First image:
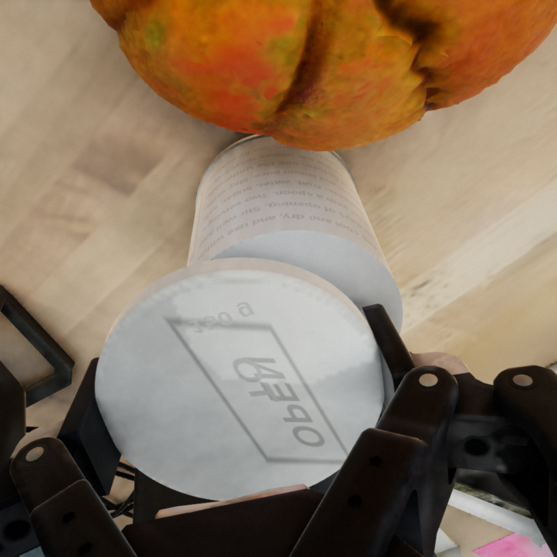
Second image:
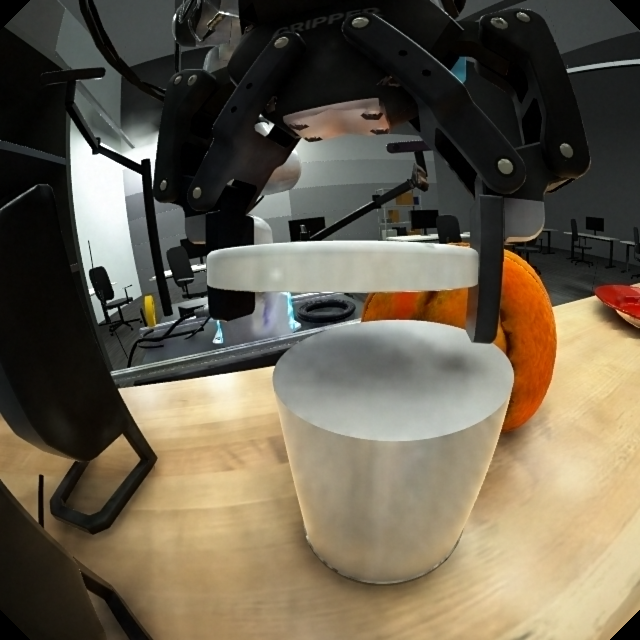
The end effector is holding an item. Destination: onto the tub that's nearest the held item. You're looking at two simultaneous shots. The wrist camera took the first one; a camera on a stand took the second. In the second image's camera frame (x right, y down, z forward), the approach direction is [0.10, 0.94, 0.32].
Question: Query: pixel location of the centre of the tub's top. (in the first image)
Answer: (291, 328)
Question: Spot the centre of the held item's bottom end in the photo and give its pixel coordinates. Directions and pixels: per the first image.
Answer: (242, 382)
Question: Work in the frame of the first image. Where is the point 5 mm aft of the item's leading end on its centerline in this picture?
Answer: (242, 393)
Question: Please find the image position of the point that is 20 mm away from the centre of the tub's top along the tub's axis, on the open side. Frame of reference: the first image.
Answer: (296, 371)
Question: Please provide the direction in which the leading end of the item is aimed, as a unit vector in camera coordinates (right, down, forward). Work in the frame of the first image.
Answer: [-0.06, -0.44, 0.90]
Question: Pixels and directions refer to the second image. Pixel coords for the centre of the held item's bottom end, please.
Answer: (342, 277)
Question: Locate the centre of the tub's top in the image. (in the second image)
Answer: (393, 359)
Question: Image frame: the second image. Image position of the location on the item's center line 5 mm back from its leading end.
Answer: (342, 260)
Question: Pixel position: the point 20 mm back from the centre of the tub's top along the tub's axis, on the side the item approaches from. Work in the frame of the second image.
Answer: (392, 295)
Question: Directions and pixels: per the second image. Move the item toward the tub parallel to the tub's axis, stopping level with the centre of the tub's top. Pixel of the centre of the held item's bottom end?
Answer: (347, 351)
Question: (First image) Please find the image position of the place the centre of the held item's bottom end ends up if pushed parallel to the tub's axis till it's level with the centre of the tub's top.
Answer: (243, 327)
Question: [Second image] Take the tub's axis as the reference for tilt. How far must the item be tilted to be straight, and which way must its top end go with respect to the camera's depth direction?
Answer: 7 degrees, top end toward the camera
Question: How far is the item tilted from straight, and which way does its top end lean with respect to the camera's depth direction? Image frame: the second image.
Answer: 7 degrees, top end away from the camera
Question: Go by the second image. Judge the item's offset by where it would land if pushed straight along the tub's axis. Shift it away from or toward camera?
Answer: Toward
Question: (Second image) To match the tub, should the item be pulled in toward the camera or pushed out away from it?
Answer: Pulled in
